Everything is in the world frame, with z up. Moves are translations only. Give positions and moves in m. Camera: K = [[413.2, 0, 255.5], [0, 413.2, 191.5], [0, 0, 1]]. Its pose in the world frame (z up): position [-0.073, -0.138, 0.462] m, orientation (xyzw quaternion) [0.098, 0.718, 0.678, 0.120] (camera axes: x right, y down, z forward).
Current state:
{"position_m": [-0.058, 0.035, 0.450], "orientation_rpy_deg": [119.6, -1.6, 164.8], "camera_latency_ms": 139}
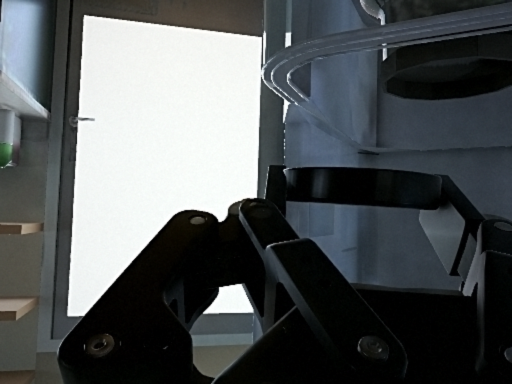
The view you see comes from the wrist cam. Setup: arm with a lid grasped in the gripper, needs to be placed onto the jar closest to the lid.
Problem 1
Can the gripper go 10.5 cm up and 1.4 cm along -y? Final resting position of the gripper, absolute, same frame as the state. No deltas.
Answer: [-0.058, 0.021, 0.555]
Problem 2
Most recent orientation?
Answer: [119.6, -1.6, 164.8]
